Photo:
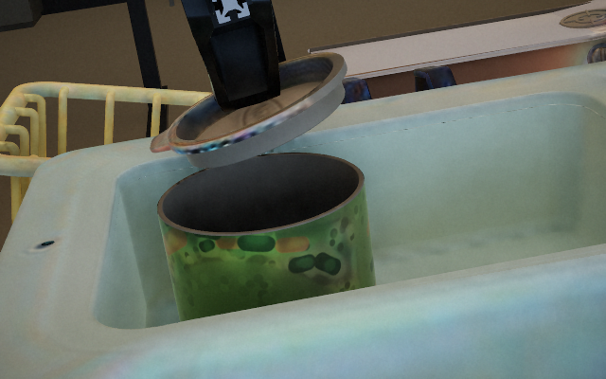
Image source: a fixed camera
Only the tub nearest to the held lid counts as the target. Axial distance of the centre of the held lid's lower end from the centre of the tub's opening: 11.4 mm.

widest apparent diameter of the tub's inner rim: 198 px
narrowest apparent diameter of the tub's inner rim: 73 px
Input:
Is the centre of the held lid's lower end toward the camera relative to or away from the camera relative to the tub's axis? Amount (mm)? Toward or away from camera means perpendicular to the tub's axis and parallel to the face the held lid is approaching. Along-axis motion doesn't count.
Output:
away, 26.5 mm
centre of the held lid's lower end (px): (264, 124)
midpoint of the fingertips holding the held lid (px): (254, 96)
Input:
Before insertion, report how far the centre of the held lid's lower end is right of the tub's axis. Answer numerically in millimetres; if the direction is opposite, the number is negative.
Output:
4.4
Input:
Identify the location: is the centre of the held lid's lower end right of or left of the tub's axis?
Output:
right
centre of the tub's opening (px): (260, 189)
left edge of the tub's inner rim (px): (161, 205)
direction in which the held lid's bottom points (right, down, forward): [0.39, 0.85, 0.35]
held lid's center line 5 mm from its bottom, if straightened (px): (262, 109)
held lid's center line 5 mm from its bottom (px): (258, 110)
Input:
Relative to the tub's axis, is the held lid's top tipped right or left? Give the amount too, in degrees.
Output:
left, 15°
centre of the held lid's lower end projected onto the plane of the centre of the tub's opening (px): (269, 157)
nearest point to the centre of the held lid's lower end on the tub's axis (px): (254, 153)
